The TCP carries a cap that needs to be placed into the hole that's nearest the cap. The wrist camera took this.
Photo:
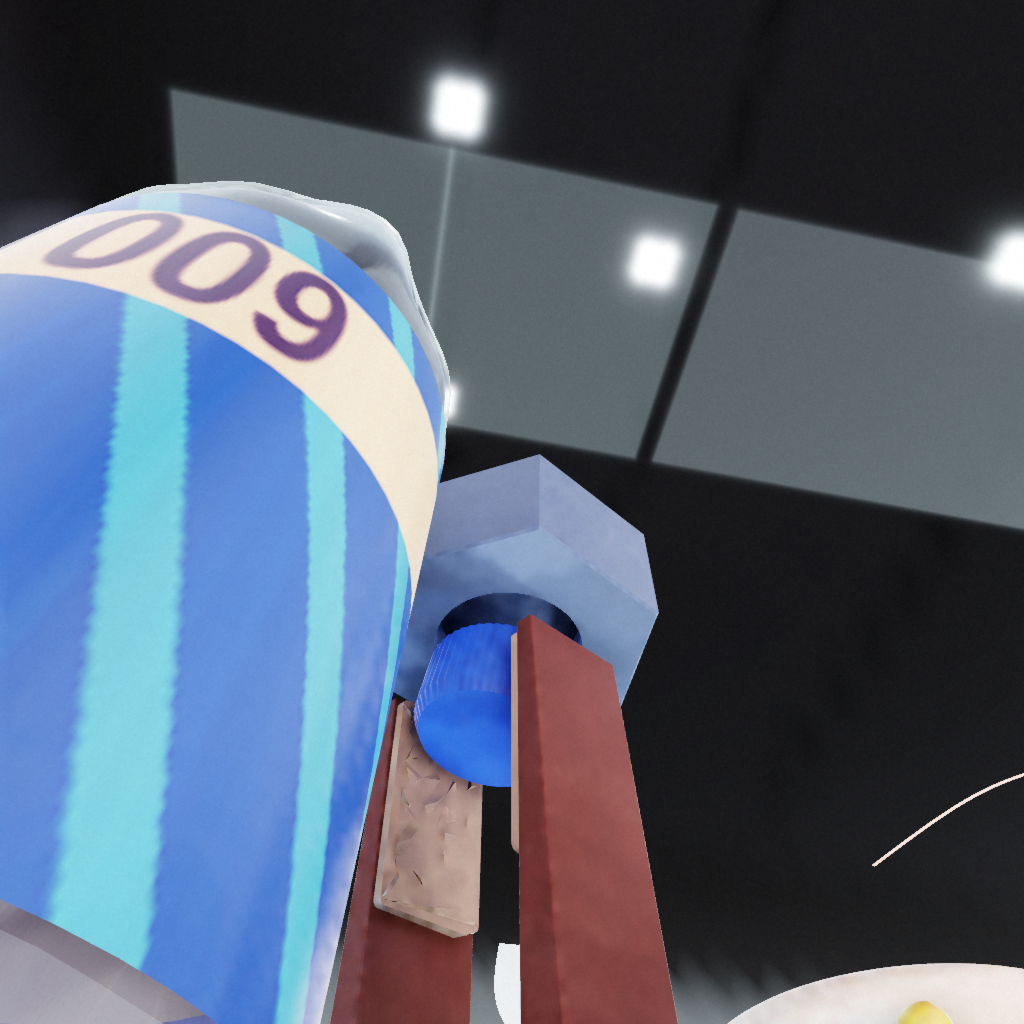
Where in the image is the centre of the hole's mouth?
[508, 649]
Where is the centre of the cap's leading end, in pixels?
[502, 678]
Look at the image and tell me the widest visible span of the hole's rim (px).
148
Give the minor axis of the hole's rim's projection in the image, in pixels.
106
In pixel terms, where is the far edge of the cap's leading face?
[499, 727]
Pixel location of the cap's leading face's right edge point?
[575, 689]
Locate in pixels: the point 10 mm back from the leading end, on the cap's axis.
[493, 716]
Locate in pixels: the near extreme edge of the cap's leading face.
[505, 623]
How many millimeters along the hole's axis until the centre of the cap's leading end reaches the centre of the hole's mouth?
5.5 mm
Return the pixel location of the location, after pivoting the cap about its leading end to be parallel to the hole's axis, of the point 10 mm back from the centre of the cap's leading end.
[499, 717]
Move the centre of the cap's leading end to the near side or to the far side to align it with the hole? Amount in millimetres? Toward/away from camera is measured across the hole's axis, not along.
3.0 mm to the near side
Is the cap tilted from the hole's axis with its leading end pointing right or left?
Right
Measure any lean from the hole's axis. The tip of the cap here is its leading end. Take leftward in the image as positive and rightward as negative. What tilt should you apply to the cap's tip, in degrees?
7.2°
